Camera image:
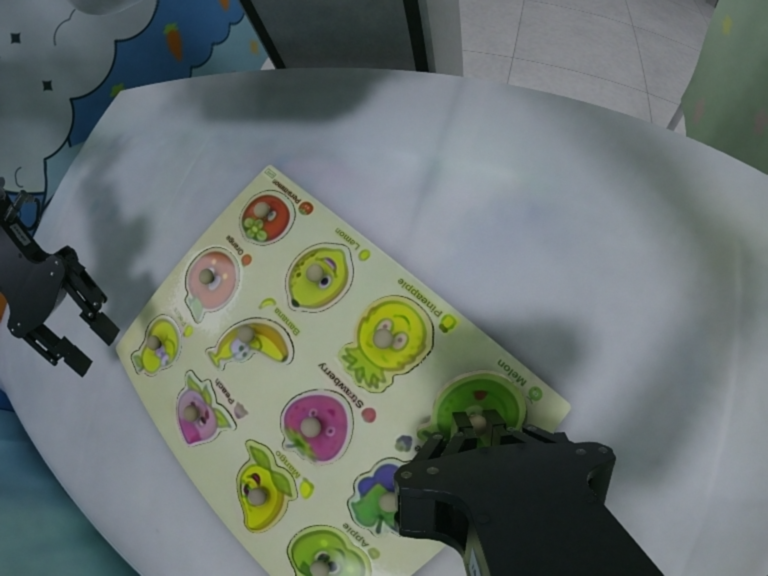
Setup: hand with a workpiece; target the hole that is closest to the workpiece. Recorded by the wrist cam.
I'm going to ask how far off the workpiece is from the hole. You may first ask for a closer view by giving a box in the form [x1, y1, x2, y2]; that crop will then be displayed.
[360, 280, 600, 520]
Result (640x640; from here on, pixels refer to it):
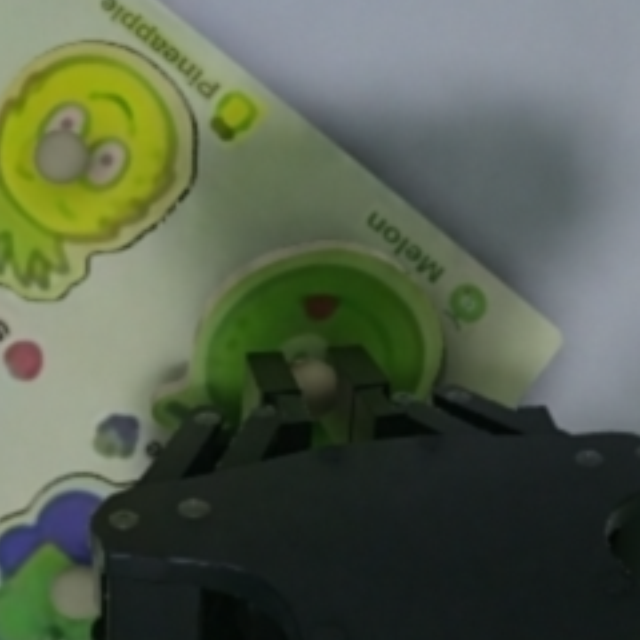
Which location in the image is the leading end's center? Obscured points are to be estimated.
(295, 376)
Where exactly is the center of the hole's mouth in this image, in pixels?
(311, 379)
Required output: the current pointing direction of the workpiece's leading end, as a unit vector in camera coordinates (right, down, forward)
[0.01, -0.23, 0.97]
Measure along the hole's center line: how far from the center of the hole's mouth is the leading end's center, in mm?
Can't tell exactly from nearly end-on: about 0 to 20 mm. A look from the side would help.
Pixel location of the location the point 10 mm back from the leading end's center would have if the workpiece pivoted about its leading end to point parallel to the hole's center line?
(297, 379)
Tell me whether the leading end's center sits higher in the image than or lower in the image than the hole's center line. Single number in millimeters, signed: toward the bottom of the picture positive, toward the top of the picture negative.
-1.8
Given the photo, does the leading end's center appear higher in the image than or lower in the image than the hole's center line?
Higher
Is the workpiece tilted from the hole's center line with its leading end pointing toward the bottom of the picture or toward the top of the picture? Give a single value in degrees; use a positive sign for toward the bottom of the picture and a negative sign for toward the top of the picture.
-31.5
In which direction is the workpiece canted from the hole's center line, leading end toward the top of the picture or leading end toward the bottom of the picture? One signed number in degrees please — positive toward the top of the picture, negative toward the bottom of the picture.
31.5
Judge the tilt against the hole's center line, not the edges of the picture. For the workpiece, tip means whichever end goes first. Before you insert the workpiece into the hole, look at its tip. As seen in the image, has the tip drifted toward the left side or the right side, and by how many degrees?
The left side, 9.1 degrees
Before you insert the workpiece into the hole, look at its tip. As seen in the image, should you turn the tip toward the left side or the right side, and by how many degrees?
The right side, 9.1 degrees
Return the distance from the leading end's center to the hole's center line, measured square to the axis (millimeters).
4.6
